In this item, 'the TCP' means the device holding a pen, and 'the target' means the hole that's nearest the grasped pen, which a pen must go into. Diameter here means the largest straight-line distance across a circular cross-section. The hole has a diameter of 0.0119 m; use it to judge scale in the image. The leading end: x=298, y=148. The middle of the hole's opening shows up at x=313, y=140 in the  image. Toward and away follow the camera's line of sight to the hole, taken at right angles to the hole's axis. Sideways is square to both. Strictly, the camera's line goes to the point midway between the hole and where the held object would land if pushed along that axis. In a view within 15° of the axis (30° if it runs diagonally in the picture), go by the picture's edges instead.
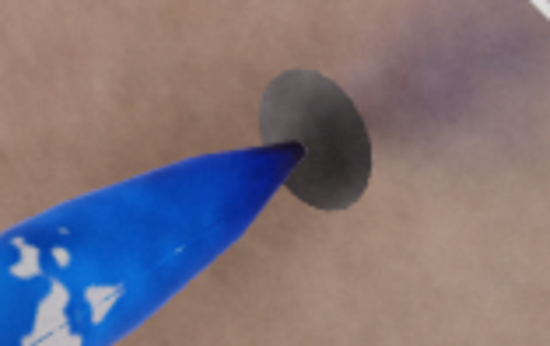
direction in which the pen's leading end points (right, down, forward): [0.66, -0.32, 0.68]
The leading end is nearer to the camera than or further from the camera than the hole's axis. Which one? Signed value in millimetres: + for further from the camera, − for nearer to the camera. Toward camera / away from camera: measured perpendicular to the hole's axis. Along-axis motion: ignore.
-0.2
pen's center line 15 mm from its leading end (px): x=163, y=227
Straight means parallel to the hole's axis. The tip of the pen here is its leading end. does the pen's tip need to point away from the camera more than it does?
yes
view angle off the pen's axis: 49°
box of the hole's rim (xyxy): [259, 68, 371, 210]
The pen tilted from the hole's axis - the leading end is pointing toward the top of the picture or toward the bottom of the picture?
up
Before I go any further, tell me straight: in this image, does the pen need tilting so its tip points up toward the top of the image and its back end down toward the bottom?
No
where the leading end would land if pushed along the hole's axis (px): x=316, y=140
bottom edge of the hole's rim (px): x=346, y=208
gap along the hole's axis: 2.1 mm
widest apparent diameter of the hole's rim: 150 px
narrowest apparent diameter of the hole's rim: 102 px
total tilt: 4°
